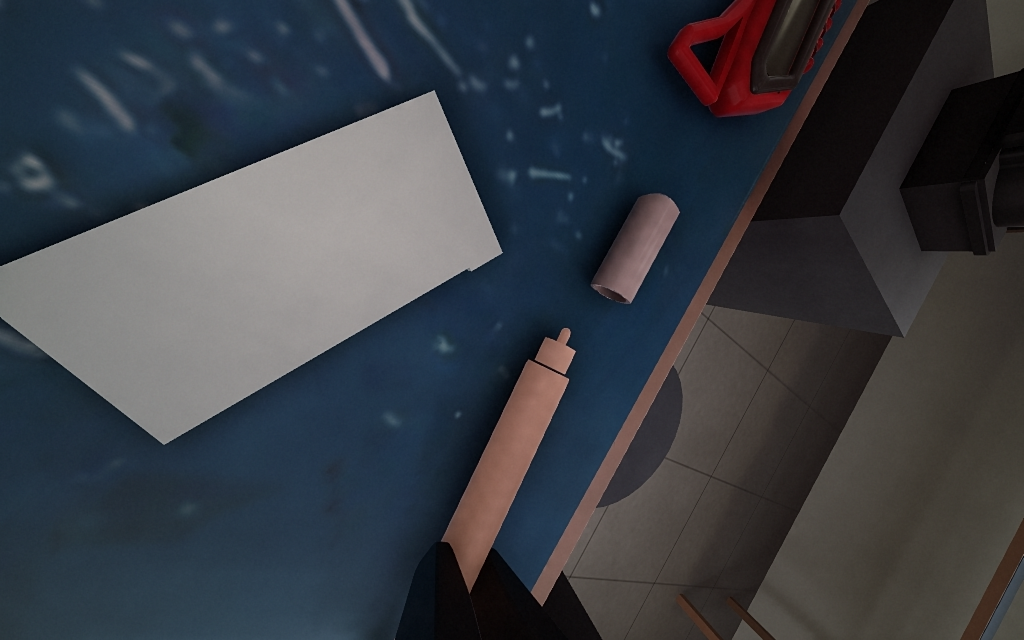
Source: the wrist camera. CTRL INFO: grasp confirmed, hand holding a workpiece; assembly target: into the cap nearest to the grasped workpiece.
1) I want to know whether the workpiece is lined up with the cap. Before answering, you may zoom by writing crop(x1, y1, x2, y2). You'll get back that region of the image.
crop(460, 220, 700, 460)
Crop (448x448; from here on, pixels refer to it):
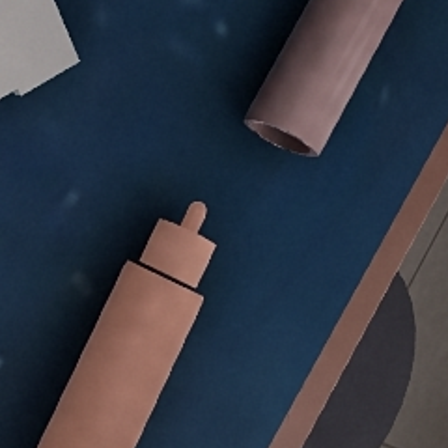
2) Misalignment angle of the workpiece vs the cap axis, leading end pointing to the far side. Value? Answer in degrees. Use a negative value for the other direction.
4
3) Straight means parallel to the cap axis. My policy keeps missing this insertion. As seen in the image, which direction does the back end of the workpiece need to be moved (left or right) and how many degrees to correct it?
Left, 3 degrees
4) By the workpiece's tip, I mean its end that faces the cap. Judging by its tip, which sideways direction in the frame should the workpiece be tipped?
Right
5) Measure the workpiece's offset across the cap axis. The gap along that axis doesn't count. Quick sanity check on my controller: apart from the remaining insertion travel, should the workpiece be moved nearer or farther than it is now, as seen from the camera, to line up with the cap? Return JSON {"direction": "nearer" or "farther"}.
{"direction": "farther"}
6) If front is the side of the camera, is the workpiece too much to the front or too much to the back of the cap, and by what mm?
Too much to the front, 4 mm.
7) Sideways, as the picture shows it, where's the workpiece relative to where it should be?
Too far left
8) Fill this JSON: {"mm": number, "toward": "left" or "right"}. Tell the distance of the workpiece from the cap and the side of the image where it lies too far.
{"mm": 6, "toward": "left"}
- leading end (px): (201, 202)
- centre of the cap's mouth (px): (280, 138)
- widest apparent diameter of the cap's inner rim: 65 px
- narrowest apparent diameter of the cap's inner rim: 15 px
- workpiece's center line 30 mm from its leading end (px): (110, 393)
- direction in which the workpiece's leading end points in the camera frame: [0.44, -0.89, 0.09]
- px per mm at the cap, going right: 6.8
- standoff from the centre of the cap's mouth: 14 mm
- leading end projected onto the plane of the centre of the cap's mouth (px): (248, 115)
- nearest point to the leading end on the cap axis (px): (234, 222)
